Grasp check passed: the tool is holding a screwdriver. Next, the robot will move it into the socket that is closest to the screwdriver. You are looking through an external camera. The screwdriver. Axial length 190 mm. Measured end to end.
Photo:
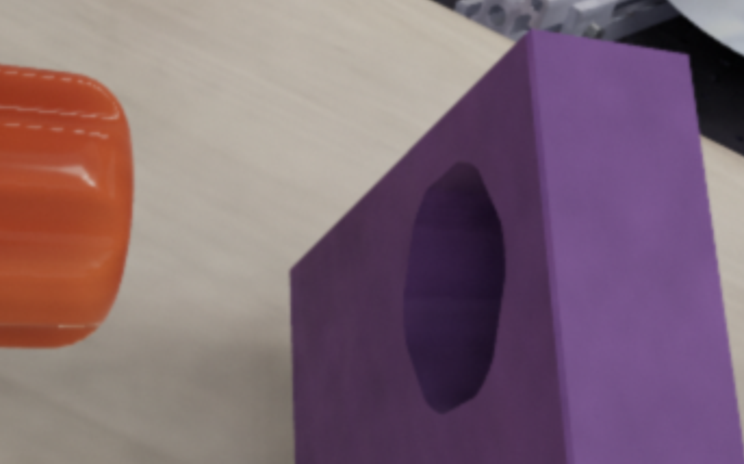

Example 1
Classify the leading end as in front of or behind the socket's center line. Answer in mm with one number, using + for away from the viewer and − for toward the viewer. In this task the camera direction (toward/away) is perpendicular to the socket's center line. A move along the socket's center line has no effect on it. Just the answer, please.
-6
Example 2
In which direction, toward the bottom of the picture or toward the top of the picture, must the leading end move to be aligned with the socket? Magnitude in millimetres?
down, 6 mm
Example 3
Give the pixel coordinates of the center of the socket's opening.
(450, 287)
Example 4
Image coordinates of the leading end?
(114, 213)
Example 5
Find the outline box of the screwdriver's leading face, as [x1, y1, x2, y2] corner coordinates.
[91, 95, 141, 331]
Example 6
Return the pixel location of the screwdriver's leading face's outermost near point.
(139, 212)
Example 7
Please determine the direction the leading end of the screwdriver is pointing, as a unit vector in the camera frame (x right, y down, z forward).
[0.84, 0.08, 0.54]
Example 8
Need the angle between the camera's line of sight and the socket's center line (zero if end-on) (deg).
66.7°
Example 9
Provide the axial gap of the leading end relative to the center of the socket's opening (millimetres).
42 mm
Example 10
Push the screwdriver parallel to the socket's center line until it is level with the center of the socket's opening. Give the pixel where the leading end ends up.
(472, 238)
